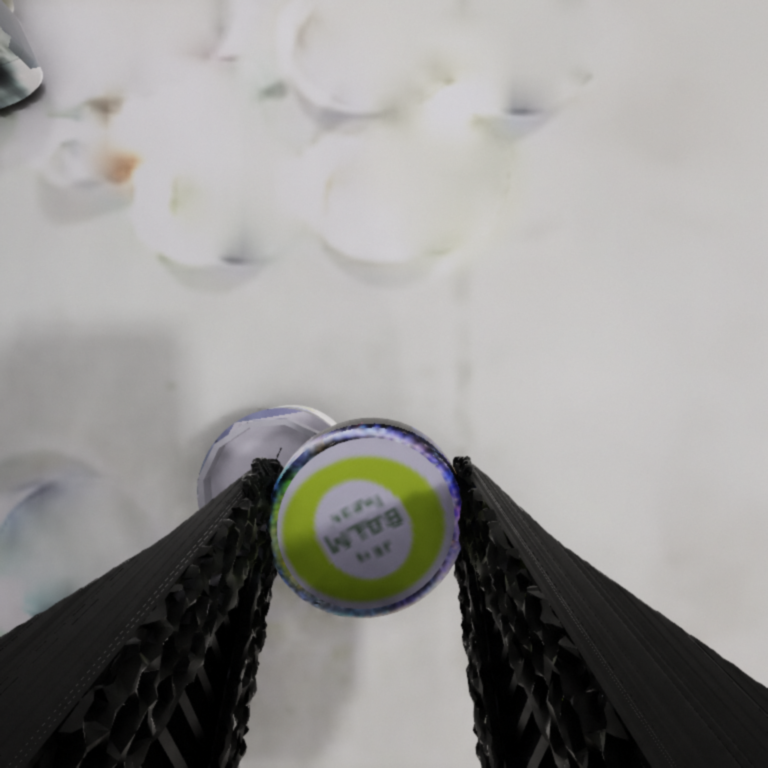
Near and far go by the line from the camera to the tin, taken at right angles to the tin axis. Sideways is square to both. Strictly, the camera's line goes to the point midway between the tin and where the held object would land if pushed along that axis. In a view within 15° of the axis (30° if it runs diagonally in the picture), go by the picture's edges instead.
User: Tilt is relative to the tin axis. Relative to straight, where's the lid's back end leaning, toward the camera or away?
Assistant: It's leaning away from the camera.
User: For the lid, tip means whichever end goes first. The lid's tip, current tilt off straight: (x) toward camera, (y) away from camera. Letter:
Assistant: x
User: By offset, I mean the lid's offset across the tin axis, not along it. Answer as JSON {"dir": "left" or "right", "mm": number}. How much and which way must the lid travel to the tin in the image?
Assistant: {"dir": "left", "mm": 21.5}
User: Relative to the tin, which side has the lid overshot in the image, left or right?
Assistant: Right
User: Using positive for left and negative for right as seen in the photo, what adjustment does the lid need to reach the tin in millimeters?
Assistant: +21.5 mm
